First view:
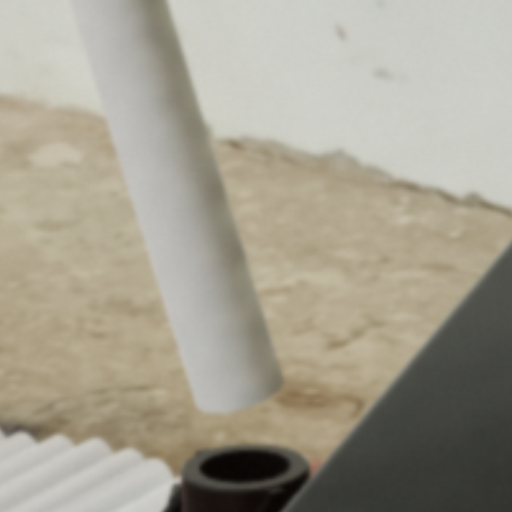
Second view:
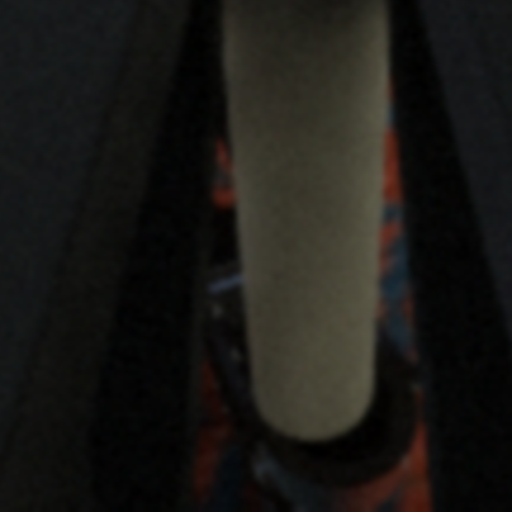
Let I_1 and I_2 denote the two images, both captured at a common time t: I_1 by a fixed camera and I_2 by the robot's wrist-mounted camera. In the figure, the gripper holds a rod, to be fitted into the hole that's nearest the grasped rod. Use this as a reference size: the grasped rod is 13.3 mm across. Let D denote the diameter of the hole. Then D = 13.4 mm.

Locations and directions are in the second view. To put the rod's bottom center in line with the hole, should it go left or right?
right
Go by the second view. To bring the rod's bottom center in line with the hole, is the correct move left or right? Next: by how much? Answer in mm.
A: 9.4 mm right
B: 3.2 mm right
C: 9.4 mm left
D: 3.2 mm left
B
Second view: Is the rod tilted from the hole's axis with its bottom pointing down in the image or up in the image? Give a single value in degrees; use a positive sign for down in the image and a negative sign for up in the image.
13
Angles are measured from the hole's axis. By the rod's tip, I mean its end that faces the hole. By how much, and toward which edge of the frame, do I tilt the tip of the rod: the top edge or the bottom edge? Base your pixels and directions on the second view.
13° toward the top edge
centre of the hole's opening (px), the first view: (245, 467)
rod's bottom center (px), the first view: (239, 392)
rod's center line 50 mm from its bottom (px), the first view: (142, 79)
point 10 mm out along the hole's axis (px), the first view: (241, 404)
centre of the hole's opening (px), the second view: (340, 413)
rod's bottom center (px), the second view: (312, 389)
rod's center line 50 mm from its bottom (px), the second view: (308, 163)
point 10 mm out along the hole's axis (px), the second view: (340, 398)
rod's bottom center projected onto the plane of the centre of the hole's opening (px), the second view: (313, 410)
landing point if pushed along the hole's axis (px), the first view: (245, 475)
